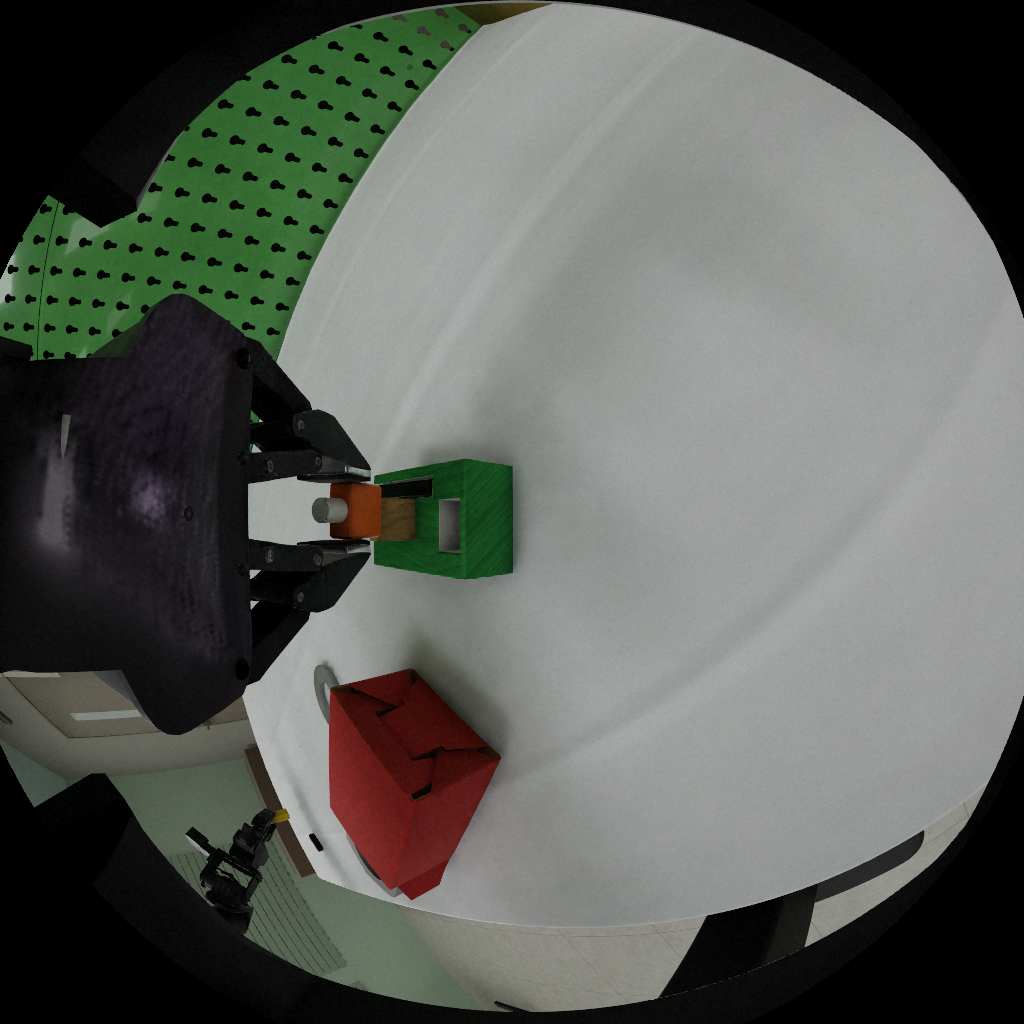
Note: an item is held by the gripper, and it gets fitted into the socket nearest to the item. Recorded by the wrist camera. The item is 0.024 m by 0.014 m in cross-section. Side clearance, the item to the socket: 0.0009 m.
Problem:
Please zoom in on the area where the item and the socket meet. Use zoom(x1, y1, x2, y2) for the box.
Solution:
zoom(250, 350, 480, 580)
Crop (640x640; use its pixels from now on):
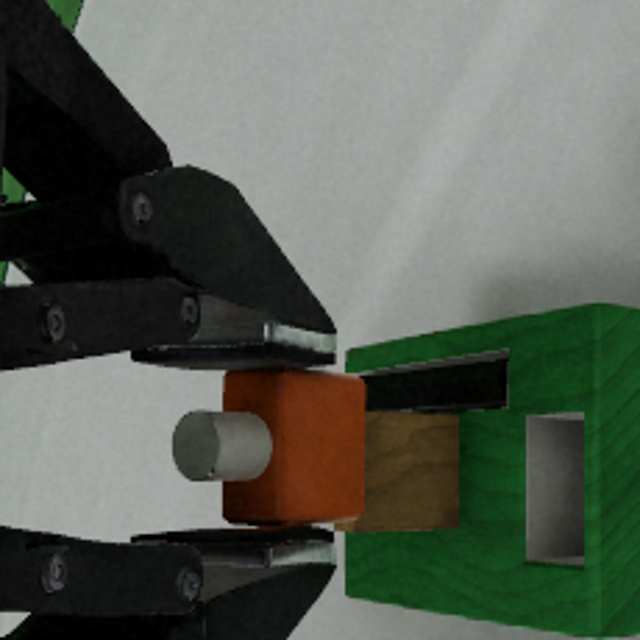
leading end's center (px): (337, 447)
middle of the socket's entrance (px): (550, 488)
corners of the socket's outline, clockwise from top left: (521, 414), (582, 409), (582, 567), (522, 562)
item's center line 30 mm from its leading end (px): (222, 446)
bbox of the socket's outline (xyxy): [521, 409, 582, 567]
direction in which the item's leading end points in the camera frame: [0.24, 0.00, 0.97]
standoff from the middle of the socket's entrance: 32.2 mm
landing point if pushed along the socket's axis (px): (489, 450)
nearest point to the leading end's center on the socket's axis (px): (391, 489)
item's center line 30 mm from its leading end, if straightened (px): (171, 443)
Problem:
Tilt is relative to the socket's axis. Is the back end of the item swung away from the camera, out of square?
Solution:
No
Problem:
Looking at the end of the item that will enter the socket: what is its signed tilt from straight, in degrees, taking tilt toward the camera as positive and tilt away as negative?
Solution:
-27.0°
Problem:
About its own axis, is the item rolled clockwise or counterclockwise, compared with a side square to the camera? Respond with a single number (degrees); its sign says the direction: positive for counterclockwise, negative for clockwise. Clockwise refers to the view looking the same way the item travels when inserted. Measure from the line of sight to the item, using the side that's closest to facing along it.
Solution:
-0.1
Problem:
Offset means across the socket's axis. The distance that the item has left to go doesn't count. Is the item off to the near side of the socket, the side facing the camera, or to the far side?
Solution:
far
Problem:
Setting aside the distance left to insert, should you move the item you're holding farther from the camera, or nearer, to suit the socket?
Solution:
Nearer
